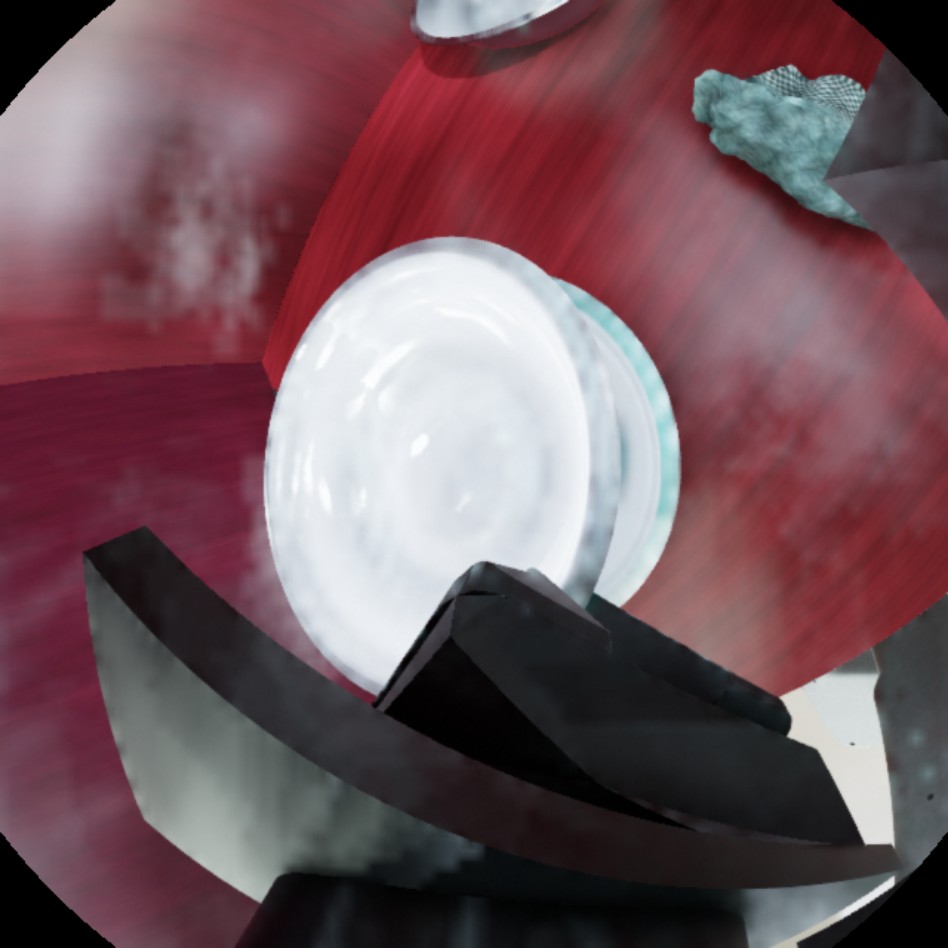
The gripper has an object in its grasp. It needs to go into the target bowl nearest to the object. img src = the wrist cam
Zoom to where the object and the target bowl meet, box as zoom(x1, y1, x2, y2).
zoom(190, 160, 770, 740)
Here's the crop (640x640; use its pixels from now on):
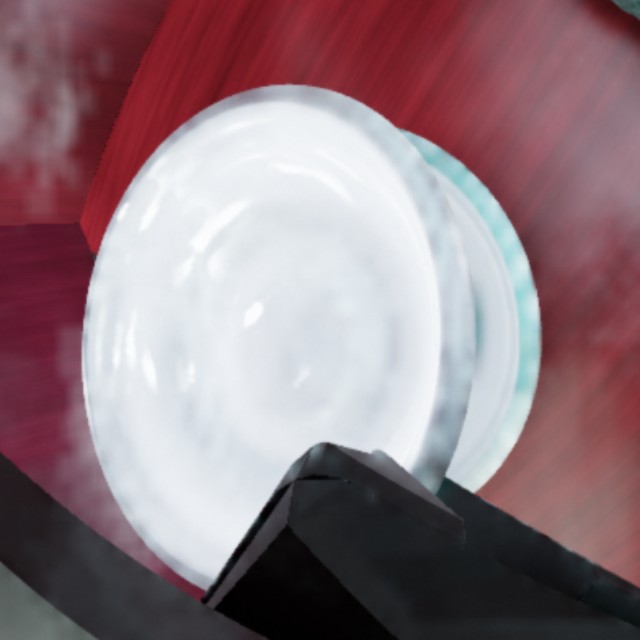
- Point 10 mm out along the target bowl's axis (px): (307, 338)
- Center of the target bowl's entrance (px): (321, 335)
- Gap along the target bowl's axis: 21.2 mm
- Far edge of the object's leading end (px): (204, 363)
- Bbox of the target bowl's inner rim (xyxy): [198, 138, 518, 513]

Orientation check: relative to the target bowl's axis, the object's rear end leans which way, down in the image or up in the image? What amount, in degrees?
Up, 11°

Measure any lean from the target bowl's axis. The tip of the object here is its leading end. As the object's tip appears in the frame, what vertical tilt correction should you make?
Tip tilted up

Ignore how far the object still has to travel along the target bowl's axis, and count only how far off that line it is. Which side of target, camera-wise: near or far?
Far.

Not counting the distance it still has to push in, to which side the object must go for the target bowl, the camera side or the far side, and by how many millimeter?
To the camera side, 1.8 mm.

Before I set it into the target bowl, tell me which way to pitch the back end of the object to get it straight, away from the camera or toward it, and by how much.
Away from the camera by 5°

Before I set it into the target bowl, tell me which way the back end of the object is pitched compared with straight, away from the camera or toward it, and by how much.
Toward the camera by 5°
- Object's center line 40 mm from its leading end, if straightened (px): (212, 363)
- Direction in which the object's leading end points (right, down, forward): [0.58, 0.05, 0.82]
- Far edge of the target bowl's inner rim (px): (204, 364)
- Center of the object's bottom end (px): (287, 345)
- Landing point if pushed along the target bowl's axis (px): (318, 337)
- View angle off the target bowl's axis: 37°
